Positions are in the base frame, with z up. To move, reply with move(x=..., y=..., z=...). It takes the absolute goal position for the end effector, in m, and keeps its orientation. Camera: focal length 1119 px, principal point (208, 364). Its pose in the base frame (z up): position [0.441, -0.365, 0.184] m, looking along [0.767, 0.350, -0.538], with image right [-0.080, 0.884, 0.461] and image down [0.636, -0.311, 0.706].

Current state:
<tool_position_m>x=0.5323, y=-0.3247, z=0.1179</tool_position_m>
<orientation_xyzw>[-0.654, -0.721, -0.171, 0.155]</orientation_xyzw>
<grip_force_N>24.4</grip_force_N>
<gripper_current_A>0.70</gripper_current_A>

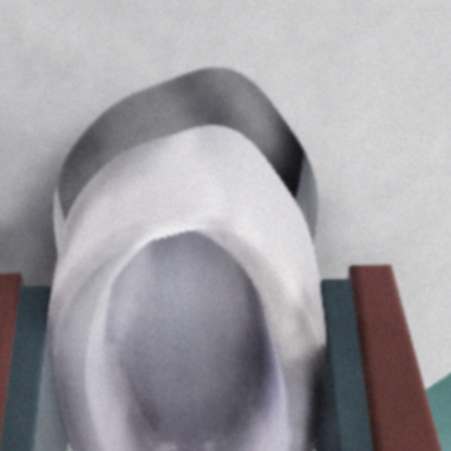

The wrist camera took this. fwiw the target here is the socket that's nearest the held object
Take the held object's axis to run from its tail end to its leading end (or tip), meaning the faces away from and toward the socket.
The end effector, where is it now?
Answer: x=0.5323, y=-0.3247, z=0.1179
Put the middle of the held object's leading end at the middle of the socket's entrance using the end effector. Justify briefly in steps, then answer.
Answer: Now at x=0.5323, y=-0.3247, z=0.1179
Move by x=-0.0020, y=0.0024, z=-0.0052
x: 0.5323 - 0.0020 = 0.5303
y: -0.3247 + 0.0024 = -0.3223
z: 0.1179 - 0.0052 = 0.1127
Final answer: move(x=0.5303, y=-0.3223, z=0.1127)
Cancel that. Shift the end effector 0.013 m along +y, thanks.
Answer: move(x=0.5323, y=-0.3117, z=0.1179)
